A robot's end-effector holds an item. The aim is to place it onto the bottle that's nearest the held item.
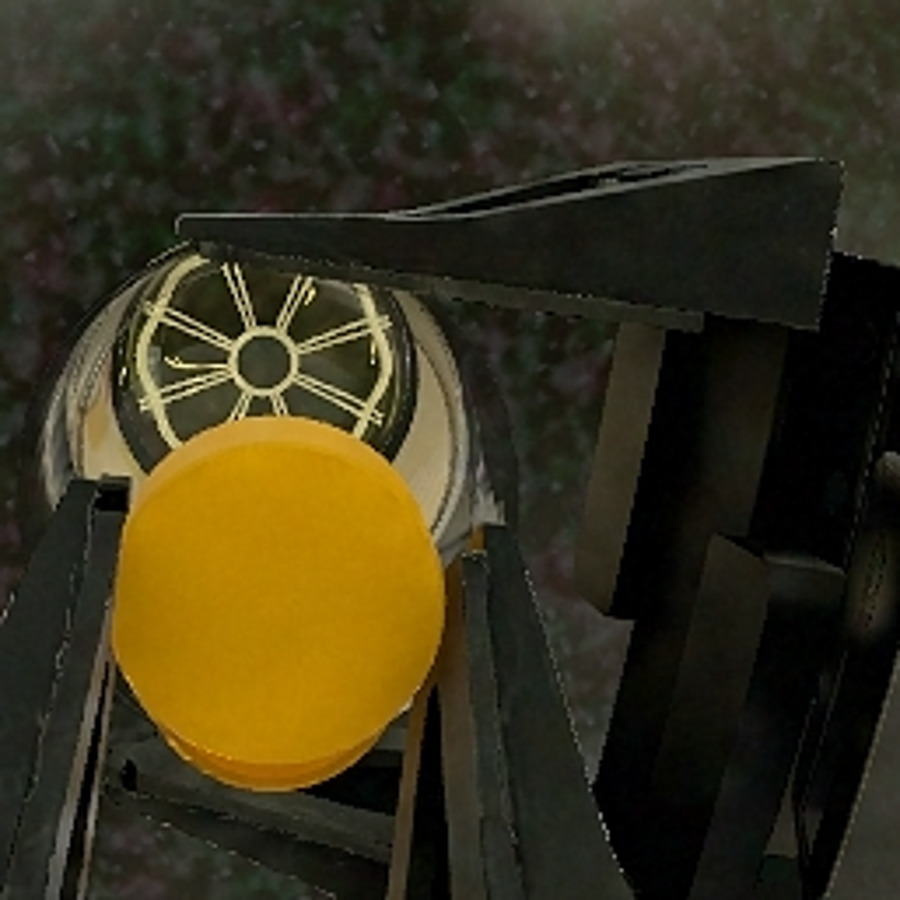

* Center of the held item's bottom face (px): (274, 571)
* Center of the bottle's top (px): (272, 674)
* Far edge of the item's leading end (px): (280, 719)
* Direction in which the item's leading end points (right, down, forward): [0.05, -0.28, 0.96]
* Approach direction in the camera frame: [0.05, -0.27, 0.96]
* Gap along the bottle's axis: 2 mm
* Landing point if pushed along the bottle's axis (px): (273, 565)
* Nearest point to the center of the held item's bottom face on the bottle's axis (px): (273, 681)
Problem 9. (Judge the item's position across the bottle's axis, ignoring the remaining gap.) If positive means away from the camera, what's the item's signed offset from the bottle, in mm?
-11 mm
